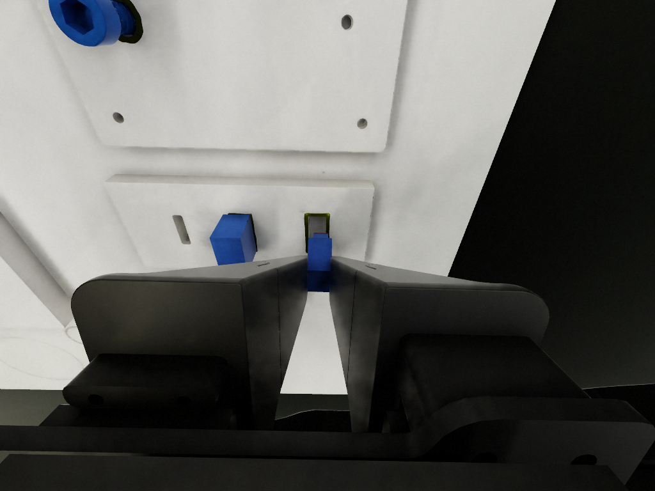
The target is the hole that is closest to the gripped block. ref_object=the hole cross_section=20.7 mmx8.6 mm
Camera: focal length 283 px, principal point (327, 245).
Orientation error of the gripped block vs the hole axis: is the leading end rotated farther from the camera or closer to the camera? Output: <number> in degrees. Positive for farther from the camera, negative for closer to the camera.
+13

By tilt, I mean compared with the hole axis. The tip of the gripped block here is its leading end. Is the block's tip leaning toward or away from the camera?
It's leaning away from the camera.

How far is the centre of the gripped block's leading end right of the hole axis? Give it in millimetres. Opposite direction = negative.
+2

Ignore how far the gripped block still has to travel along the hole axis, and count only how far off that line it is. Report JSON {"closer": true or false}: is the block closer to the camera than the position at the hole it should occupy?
{"closer": false}
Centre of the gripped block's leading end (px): (320, 251)
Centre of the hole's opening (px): (317, 234)
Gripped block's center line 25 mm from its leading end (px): (318, 279)
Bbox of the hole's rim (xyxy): [307, 216, 326, 251]
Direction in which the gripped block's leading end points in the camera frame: [0.00, -0.43, 0.90]
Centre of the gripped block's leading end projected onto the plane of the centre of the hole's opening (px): (320, 241)
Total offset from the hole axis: 4 mm
